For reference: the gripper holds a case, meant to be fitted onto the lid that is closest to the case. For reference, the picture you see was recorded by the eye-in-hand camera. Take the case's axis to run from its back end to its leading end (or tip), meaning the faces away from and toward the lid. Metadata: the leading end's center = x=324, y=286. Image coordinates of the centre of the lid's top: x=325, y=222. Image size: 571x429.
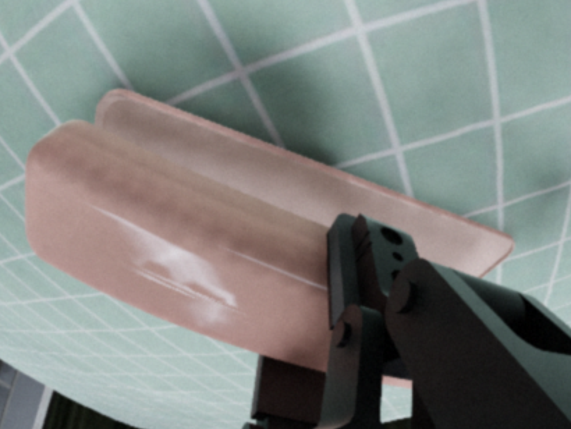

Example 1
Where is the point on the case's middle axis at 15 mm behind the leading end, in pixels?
x=325, y=321
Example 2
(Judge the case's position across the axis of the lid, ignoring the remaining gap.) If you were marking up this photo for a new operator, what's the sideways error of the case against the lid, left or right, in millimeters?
Left, 0.9 mm
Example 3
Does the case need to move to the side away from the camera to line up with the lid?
Yes
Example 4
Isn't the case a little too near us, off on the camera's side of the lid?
Yes
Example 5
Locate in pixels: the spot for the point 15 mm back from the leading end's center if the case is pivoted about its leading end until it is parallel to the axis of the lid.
x=325, y=327
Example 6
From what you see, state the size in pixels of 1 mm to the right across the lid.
2.5
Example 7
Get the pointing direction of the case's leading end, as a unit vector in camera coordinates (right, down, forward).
[0.00, -0.43, 0.90]
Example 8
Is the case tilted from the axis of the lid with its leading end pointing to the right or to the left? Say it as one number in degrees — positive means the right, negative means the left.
0.2
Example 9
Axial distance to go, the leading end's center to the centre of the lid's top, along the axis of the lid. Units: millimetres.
35.8 mm
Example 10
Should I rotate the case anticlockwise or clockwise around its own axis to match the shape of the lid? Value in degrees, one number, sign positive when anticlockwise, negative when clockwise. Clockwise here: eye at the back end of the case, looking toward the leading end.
0.0
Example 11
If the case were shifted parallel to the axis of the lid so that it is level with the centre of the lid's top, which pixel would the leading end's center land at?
x=322, y=207
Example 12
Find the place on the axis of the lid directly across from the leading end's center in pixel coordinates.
x=327, y=299
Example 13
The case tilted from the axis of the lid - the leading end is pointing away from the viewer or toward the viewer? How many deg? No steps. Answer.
13.0° away
